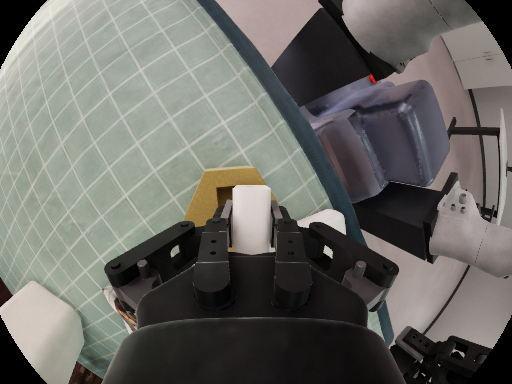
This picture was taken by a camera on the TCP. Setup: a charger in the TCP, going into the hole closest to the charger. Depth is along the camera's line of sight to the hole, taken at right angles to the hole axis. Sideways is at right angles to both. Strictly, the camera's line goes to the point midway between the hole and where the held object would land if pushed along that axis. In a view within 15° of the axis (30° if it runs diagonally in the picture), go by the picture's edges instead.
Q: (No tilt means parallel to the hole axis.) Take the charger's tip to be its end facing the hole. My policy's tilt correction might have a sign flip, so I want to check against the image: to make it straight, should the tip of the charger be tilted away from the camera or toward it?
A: The tip should be tilted toward the camera.

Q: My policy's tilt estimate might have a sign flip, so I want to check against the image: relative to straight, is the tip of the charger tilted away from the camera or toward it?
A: The tip is tilted away from the camera.

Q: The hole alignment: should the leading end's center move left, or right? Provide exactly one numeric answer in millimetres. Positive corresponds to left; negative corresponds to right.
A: +14.7

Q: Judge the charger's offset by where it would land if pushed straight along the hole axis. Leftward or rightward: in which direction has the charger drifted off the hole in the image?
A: Rightward

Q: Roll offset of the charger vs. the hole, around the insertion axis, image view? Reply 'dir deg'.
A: cw 4

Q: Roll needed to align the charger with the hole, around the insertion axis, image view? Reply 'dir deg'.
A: ccw 4

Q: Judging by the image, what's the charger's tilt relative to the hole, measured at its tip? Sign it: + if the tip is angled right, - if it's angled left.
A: 8°

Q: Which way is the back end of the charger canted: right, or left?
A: It's canted left.

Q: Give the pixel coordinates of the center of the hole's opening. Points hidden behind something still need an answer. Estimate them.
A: (233, 212)

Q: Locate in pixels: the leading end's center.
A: (251, 212)

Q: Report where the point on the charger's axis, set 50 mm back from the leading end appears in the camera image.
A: (251, 226)

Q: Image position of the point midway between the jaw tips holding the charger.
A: (251, 214)

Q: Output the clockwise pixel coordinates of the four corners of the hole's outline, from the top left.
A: (216, 187), (246, 184), (249, 236), (221, 239)

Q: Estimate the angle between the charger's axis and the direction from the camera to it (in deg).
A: 11°

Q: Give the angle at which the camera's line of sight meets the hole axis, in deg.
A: 17°

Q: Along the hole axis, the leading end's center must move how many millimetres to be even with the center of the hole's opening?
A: Unclear from this far: probably 0 to 16 mm. A closer look would settle it.

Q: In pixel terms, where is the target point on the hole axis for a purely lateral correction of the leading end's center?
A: (235, 216)

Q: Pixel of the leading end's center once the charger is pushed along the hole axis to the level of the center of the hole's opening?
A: (249, 208)

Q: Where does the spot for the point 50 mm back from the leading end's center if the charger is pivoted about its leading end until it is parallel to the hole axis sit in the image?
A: (267, 231)
